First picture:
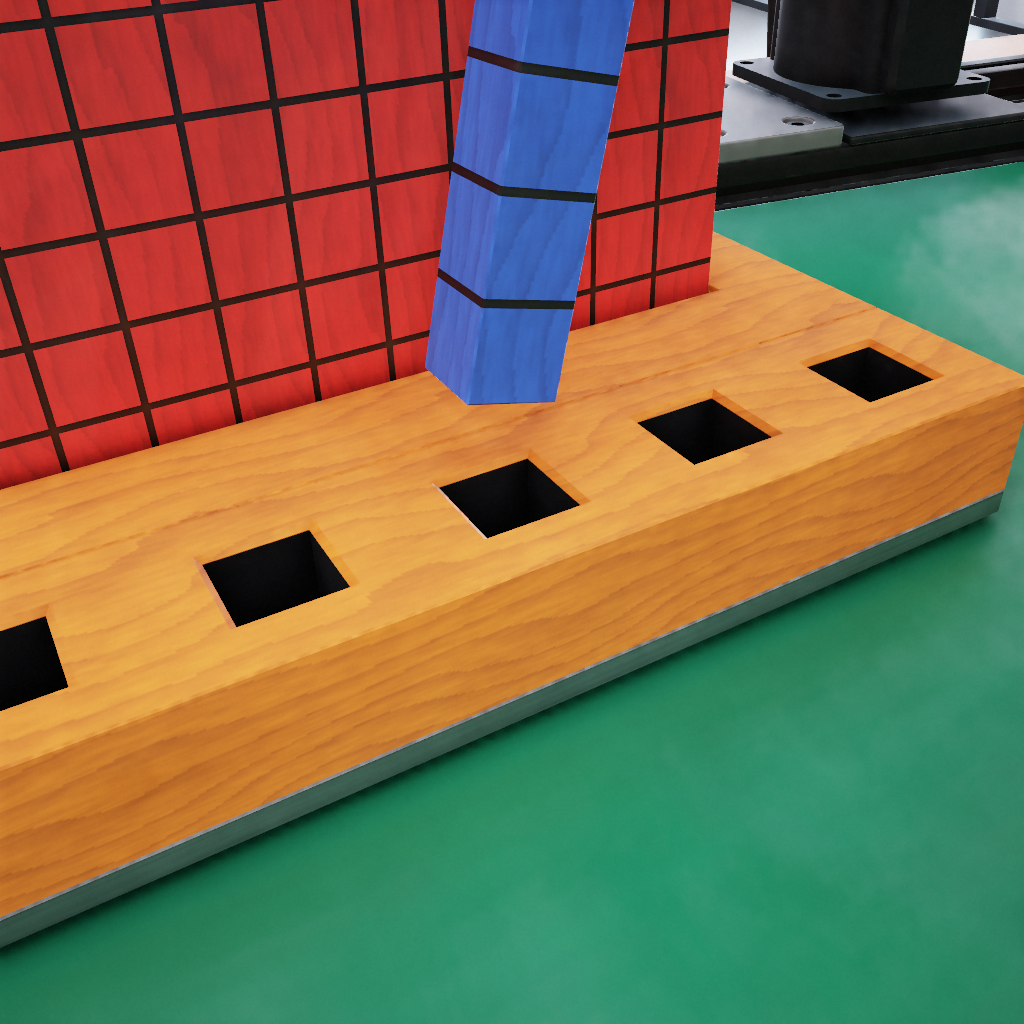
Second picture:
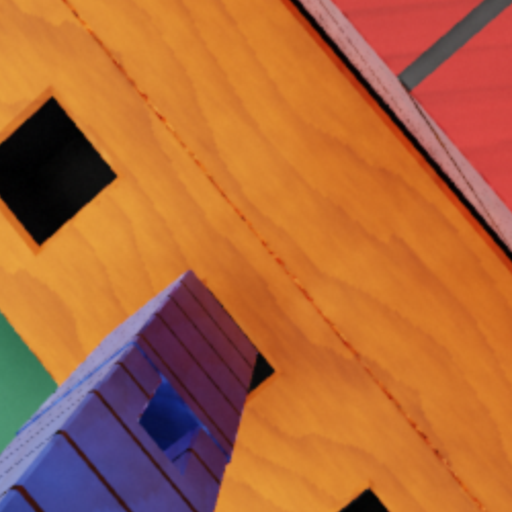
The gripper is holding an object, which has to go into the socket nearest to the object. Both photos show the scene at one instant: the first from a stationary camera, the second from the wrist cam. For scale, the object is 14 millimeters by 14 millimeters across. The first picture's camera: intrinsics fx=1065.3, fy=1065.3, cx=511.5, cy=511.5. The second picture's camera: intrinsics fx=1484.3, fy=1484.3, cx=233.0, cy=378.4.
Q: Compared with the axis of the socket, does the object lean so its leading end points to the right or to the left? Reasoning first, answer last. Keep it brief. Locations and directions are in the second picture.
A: Leading end at [183, 343]
50 mm back along its center line: [136, 423]
If it were straight, that would be at [46, 338]
The difference has a component of 85.0 px to the right
At about 9.87 px/mm, that's 85.0 / 9.87 = 8.6 mm
Its rear end leans asin(8.6 / 50) = 10° that way, so its leading end points to the left
=> Left
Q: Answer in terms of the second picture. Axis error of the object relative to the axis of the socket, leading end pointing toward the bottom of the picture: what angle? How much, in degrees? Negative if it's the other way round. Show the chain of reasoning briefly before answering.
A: Leading end at [183, 343]
50 mm back along its center line: [136, 423]
If it were straight, that would be at [46, 338]
The difference has a component of 85.6 px toward the bottom of the picture
At about 10.37 px/mm, that's 85.6 / 10.37 = 8.3 mm
Its rear end leans asin(8.3 / 50) = 10° that way, so its leading end points toward the top of the picture
=> -10
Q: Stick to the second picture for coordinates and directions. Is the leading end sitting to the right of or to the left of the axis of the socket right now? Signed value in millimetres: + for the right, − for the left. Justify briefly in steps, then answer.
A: Leading end at [183, 343], socket at [198, 363]
Gap along the axis ≈ 16.1 mm
Pushed straight in, it lands at [213, 345]
Its miss has a component of 15.1 px to the right
Scale that way ≈ 6.92 px/mm
Offset = 15.1 / 6.92 = 2.2 mm
=> 2.2
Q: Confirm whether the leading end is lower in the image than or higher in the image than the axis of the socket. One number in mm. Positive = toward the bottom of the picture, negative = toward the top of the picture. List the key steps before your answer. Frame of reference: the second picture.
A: Leading end at [183, 343], socket at [198, 363]
Gap along the axis ≈ 16.1 mm
Pushed straight in, it lands at [213, 345]
Its miss has a component of 19.0 px toward the top of the picture
Scale that way ≈ 7.14 px/mm
Offset = 19.0 / 7.14 = 2.7 mm
=> -2.7
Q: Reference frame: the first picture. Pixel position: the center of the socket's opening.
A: [508, 490]
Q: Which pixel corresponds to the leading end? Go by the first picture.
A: [489, 385]
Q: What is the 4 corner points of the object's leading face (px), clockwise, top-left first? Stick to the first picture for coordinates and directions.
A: [423, 368], [509, 366], [556, 403], [466, 406]
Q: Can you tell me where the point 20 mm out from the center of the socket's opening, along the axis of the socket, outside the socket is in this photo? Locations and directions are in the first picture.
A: [504, 368]
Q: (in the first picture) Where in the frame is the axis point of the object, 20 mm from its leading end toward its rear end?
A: [512, 243]
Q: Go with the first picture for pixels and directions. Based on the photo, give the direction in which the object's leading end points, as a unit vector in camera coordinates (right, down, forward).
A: [-0.16, 0.88, 0.44]
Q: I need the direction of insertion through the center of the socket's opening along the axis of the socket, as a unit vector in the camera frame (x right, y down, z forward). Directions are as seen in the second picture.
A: [0.23, -0.01, 0.97]
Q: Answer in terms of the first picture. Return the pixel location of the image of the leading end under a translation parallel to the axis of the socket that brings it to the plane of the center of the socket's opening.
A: [493, 481]
